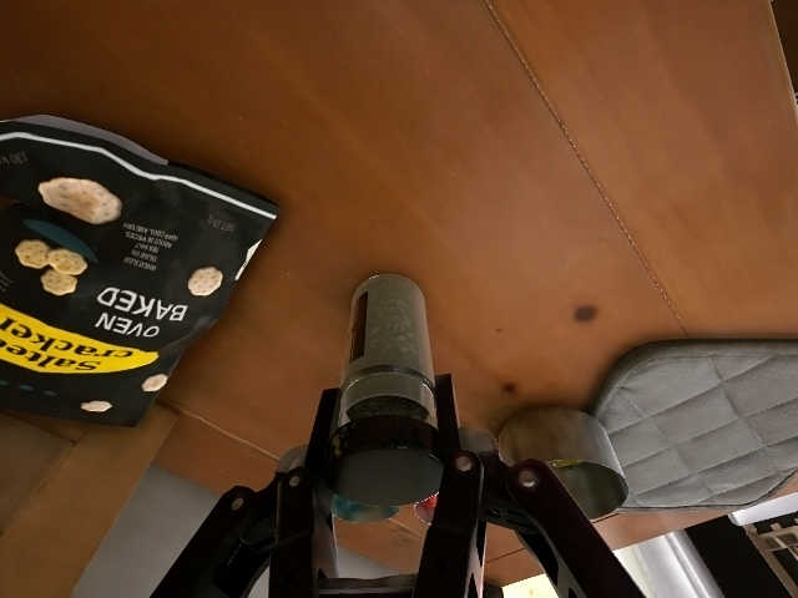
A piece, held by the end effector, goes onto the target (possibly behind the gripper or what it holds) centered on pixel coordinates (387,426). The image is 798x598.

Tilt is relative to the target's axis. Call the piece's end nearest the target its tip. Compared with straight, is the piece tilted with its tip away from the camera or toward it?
It's tilted with its tip toward the camera.

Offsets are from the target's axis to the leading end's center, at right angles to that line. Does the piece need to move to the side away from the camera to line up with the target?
Yes

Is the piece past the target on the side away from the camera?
No

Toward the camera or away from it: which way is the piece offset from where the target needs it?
Toward
